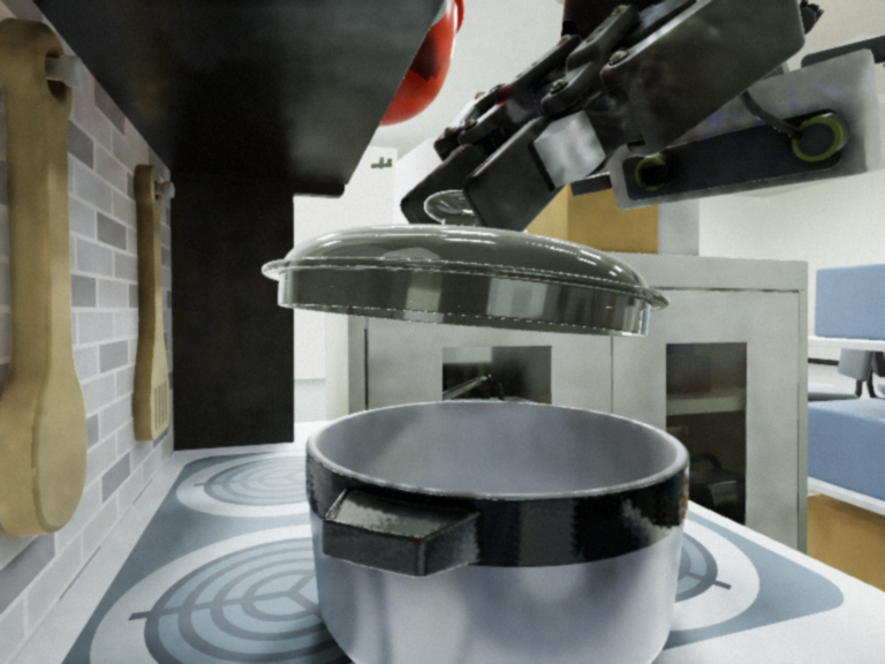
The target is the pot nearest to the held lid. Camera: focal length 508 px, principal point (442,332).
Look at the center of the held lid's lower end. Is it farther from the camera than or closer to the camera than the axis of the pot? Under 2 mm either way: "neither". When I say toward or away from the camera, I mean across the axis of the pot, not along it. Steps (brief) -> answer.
Leading end at (460,322), pot at (490,431)
Gap along the axis ≈ 38.3 mm
Pushed straight in, it lands at (459,440)
Its miss has a component of 8.9 px closer to the camera
Scale that way ≈ 0.73 px/mm
Offset = 8.9 / 0.73 = 12.2 mm
So: Closer
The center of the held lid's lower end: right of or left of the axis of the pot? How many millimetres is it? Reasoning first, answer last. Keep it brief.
Leading end at (460,322), pot at (490,431)
Gap along the axis ≈ 38.3 mm
Pushed straight in, it lands at (459,440)
Its miss has a component of 31.1 px left
Scale that way ≈ 2.97 px/mm
Offset = 31.1 / 2.97 = 10.5 mm
So: 10.5 mm left
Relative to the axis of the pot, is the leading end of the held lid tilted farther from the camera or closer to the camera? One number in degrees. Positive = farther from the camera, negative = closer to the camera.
-3
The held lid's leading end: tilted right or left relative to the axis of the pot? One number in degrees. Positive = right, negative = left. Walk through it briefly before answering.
Leading end at (460,322)
30 mm back along its center line: (468,230)
If it were straight, that would be at (460,228)
The difference has a component of 7.6 px right
At about 3.11 px/mm, that's 7.6 / 3.11 = 2.4 mm
Its upper end leans asin(2.4 / 30) = 5° that way, so its leading end points left
So: -5
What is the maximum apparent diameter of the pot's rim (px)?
360
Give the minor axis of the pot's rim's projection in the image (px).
89
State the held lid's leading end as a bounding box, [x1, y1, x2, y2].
[278, 304, 647, 338]
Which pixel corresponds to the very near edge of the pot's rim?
(497,492)
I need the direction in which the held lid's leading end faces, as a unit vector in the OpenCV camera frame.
[-0.09, 1.00, 0.00]
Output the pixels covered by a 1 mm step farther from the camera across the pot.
0.7
